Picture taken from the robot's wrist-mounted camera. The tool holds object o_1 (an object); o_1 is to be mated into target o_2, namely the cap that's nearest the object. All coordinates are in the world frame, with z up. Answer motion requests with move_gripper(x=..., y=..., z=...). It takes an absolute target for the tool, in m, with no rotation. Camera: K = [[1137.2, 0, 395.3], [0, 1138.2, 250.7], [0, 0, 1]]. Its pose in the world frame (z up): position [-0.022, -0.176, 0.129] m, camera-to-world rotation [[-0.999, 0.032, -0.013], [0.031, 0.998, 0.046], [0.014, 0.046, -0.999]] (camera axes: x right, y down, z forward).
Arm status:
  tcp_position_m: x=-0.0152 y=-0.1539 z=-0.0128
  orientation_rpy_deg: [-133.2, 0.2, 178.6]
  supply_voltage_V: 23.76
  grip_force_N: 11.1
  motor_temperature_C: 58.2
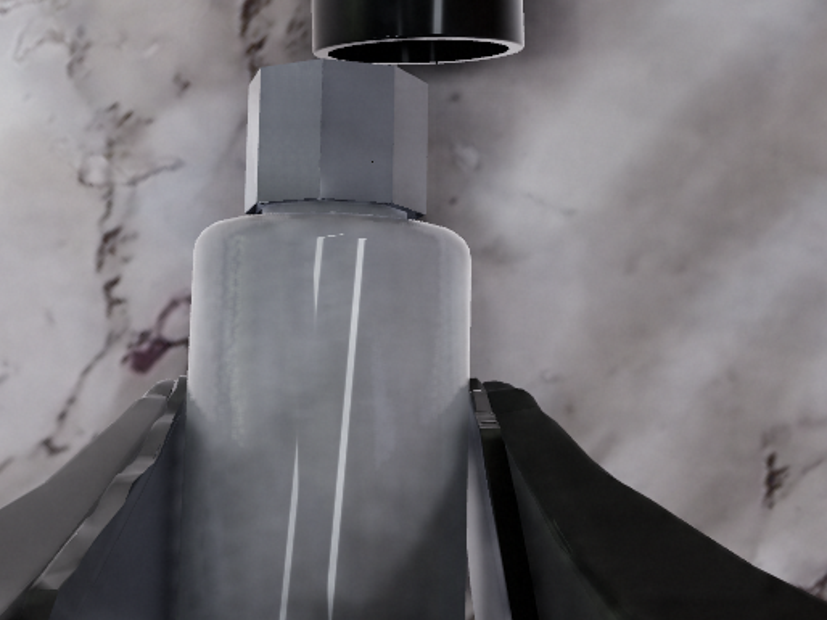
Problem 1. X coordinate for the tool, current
-0.0152
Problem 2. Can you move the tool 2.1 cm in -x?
move_gripper(x=-0.0362, y=-0.1539, z=-0.0128)
